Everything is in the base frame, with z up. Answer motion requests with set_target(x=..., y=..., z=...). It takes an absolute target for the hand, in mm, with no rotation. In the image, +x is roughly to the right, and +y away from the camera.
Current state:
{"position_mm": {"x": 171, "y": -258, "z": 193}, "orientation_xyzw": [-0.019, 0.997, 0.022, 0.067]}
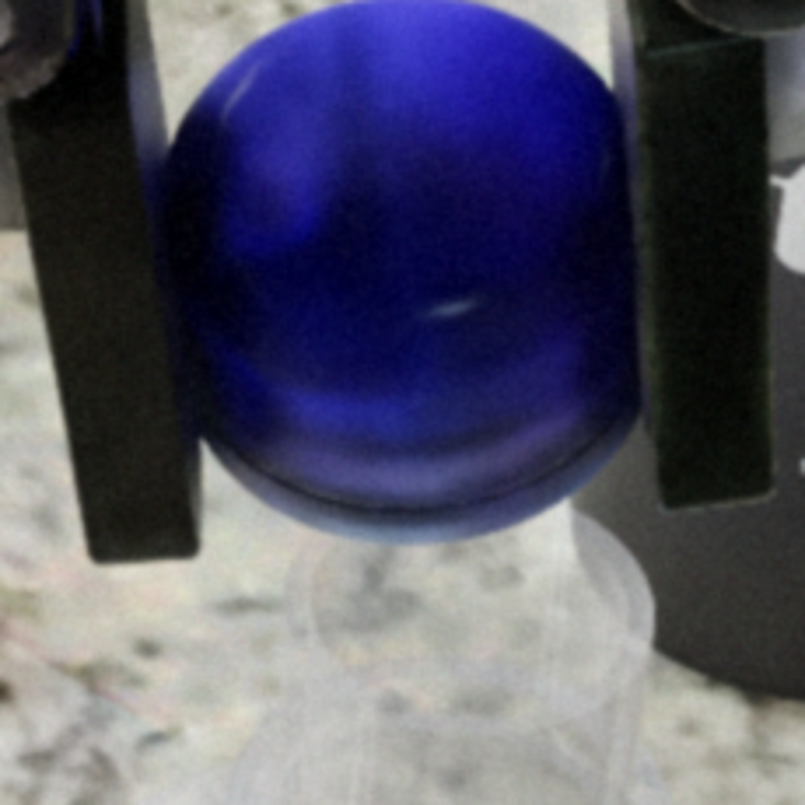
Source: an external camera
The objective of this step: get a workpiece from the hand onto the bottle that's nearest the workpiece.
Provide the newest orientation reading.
[-0.019, 0.997, 0.022, 0.067]
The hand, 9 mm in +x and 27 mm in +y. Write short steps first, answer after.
Now at {"x": 171, "y": -258, "z": 193}
Move by {"x": 9, "y": 27, "z": 0}
x: 171 + 9 = 180
y: -258 + 27 = -231
z: 193 + 0 = 193
Answer: set_target(x=180, y=-231, z=193)
